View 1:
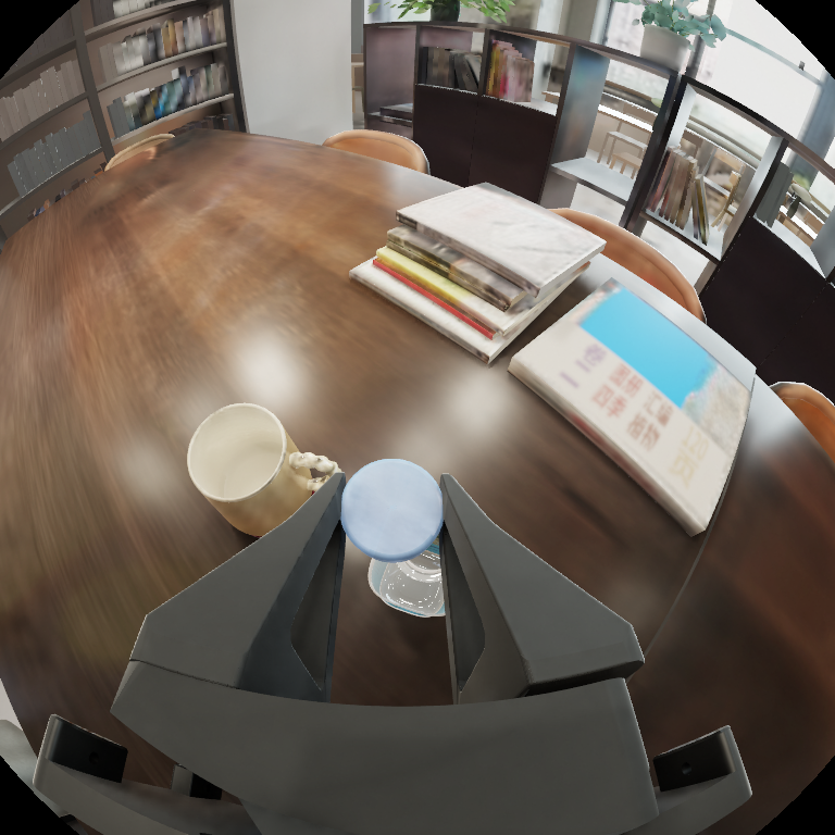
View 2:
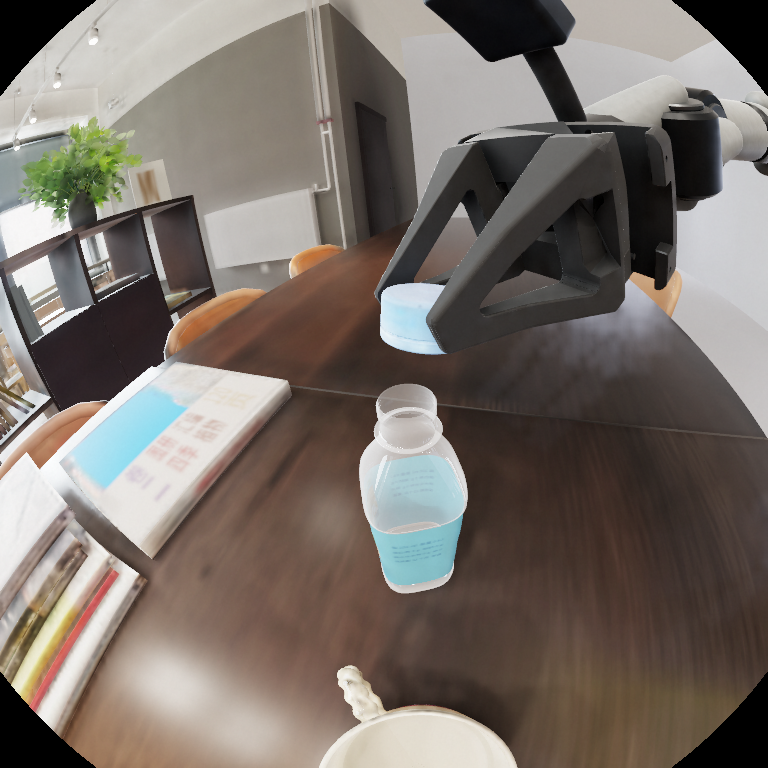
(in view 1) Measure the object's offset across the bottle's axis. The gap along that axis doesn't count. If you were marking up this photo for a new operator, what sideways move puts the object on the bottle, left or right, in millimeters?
Right, 15.7 mm
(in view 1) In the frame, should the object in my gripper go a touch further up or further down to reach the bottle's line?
up
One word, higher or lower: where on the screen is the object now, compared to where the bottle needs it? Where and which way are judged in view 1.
lower
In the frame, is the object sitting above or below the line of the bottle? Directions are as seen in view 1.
Below
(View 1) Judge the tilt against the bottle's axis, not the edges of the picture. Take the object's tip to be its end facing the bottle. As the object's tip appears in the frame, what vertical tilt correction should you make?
Tip tilted down
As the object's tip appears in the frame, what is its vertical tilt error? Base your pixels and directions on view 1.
Tip tilted up
